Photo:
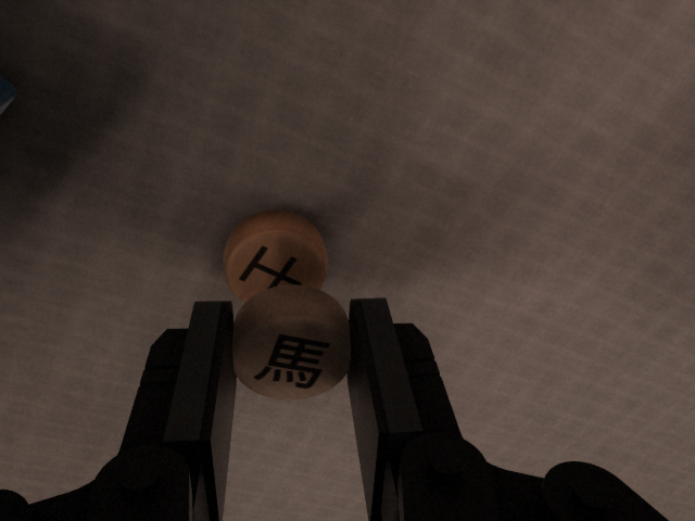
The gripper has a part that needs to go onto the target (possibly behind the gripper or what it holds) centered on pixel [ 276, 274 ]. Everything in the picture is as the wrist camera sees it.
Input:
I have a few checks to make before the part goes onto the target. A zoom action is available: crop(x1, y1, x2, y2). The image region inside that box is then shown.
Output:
crop(170, 210, 440, 480)
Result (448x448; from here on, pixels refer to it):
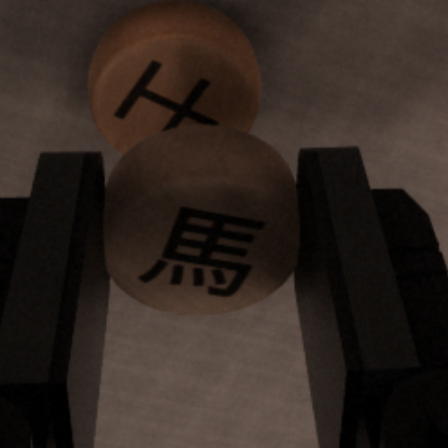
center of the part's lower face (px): [201, 193]
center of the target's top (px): [175, 107]
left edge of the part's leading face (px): [105, 196]
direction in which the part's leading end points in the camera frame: [-0.09, -0.61, 0.79]
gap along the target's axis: 19 mm
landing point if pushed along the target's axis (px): [197, 103]
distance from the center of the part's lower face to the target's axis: 3 mm
